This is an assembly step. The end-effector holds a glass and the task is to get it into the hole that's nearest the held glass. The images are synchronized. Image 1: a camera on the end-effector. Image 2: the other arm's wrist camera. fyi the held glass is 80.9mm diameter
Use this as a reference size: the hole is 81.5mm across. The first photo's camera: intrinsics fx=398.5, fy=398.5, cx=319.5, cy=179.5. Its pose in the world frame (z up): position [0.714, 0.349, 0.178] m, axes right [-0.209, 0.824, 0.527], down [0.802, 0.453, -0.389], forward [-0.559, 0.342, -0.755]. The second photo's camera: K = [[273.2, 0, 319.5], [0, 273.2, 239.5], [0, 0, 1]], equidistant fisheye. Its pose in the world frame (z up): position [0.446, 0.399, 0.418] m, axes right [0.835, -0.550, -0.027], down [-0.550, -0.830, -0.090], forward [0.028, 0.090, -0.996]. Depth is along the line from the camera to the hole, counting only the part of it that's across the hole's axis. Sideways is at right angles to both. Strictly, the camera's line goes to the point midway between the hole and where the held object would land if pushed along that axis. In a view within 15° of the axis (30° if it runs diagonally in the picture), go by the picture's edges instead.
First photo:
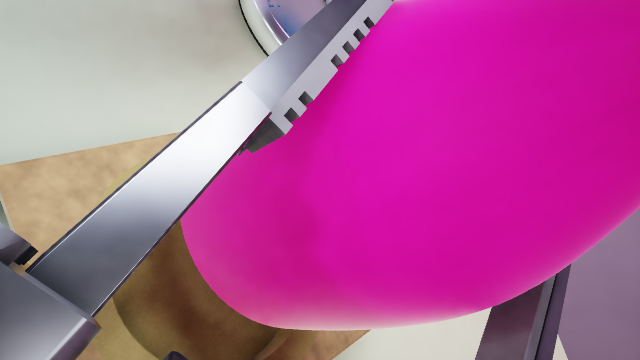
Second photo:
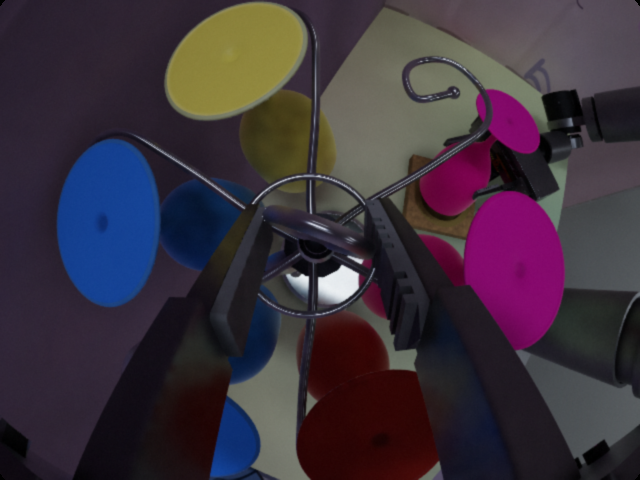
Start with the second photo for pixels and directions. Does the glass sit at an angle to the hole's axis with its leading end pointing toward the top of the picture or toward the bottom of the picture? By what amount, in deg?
Down, 7°
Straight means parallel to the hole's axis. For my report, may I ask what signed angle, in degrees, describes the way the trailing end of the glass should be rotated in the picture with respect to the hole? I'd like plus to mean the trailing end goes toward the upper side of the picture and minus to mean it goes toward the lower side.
-7°
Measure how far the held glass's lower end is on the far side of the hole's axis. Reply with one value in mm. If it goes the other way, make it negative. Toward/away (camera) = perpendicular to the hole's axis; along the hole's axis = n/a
-14.3
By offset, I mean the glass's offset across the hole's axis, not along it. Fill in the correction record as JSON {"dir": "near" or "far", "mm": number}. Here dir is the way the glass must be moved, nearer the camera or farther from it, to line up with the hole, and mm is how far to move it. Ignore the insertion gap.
{"dir": "far", "mm": 14.3}
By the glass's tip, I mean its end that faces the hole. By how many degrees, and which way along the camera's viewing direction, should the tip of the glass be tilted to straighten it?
6° away from the camera
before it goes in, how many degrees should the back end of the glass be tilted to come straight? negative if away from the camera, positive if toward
+6°
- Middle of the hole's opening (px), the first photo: (223, 260)
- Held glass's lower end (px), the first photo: (294, 205)
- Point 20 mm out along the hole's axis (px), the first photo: (242, 247)
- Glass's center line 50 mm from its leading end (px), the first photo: (402, 165)
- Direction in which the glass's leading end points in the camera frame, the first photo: [-0.59, 0.25, 0.76]
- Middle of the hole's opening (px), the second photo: (444, 195)
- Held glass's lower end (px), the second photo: (445, 189)
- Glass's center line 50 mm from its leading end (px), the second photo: (460, 173)
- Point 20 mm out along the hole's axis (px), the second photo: (449, 192)
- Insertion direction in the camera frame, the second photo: [0.03, 0.09, 1.00]
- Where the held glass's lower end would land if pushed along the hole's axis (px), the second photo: (435, 195)
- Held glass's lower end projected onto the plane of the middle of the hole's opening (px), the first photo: (249, 237)
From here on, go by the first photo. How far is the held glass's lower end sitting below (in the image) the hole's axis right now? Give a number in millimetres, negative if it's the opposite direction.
-11.7
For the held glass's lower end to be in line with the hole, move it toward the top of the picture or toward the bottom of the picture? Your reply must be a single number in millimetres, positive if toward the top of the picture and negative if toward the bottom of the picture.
-11.7
